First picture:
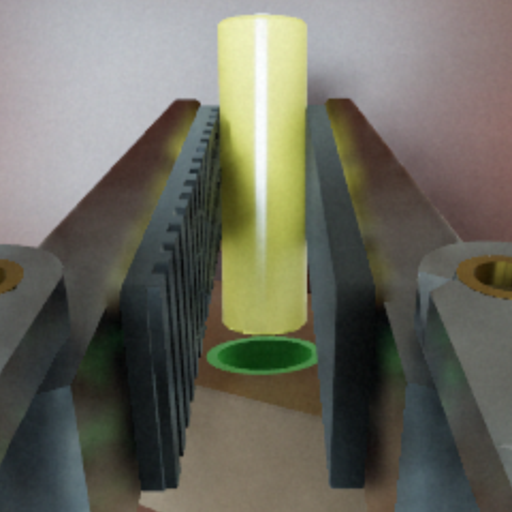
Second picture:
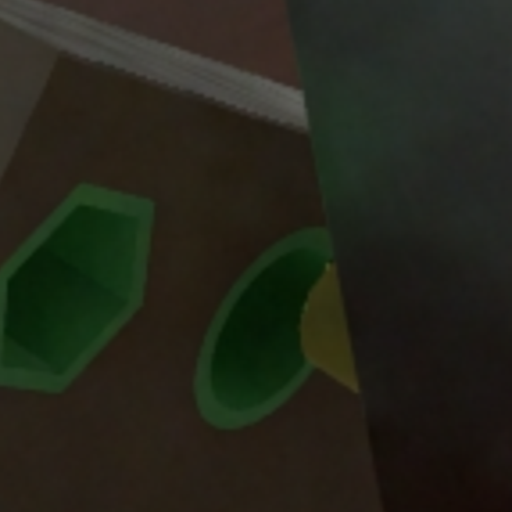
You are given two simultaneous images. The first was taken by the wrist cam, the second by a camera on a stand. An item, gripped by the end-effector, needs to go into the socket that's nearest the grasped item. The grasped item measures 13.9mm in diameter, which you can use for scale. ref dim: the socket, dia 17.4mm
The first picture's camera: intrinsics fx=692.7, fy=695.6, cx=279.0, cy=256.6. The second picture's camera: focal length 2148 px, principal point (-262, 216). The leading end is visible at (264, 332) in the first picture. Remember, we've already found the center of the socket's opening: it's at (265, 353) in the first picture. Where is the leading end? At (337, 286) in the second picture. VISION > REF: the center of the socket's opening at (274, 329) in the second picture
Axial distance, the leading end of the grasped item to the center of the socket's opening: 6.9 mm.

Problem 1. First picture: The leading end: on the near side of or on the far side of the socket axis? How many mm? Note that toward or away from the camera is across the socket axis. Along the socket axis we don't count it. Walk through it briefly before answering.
The first picture: leading end at (264, 332), socket at (265, 353)
The second picture: leading end at (337, 286), socket at (274, 329)
Let g be the gap along the axis, d the offset away from the first picture's camera, and s the offset to the right in the first picture
s ≈ 0.1 mm
In the first picture it looks 3.6 mm out along the axis: 0.95 g + 0.31 d = 3.6
In the second picture it looks -6.2 mm across the axis (down is positive): 0.67 d + 0.74 s = -6.2
Solving: g = 6.8 mm, d = -9.4 mm
Final answer: near side, 9.4 mm

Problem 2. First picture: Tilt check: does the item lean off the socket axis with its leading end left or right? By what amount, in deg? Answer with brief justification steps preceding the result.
Leading end at (264, 332)
50 mm back along its center line: (262, 20)
If it were straight, that would be at (256, 20)
The difference has a component of 6.2 px right
At about 6.43 px/mm, that's 6.2 / 6.43 = 1.0 mm
Its rear end leans asin(1.0 / 50) = 1° that way, so its leading end points left
Final answer: left, 1°

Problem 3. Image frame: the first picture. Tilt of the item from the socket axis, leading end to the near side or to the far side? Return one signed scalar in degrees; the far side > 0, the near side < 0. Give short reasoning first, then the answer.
Leading end at (264, 332)
50 mm back along its center line: (262, 20)
If it were straight, that would be at (256, 20)
The difference has a component of 0.4 px to the far side
At about 0.99 px/mm, that's 0.4 / 0.99 = 0.4 mm
Its rear end leans asin(0.4 / 50) = 0° that way
Final answer: 0
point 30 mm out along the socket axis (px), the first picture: (260, 189)
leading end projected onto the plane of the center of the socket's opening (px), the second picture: (279, 252)
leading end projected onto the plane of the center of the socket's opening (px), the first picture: (265, 371)
